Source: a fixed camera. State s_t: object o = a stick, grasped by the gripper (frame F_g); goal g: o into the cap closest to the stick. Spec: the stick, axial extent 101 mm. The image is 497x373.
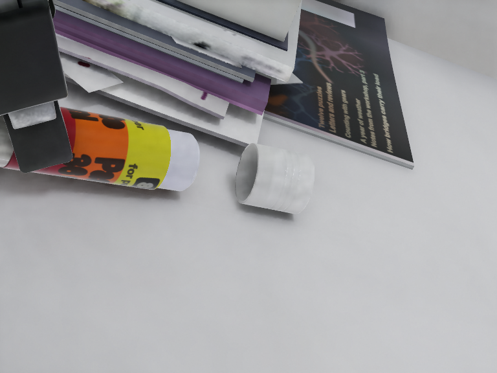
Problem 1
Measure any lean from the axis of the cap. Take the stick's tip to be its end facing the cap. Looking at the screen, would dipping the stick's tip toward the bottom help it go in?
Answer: Yes

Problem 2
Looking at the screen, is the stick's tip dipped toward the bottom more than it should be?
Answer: No
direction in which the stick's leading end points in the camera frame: [0.85, 0.13, 0.50]

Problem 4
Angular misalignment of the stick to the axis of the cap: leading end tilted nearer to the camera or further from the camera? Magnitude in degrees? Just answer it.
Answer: 10° further

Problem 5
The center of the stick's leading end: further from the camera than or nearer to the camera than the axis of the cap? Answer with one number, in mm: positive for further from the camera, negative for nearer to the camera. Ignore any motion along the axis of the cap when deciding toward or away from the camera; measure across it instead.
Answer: -1.9
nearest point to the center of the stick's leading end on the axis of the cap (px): [187, 161]
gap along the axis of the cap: 29.5 mm
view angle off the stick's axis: 64°
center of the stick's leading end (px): [188, 162]
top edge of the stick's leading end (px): [192, 136]
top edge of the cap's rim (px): [252, 144]
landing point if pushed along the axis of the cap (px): [247, 174]
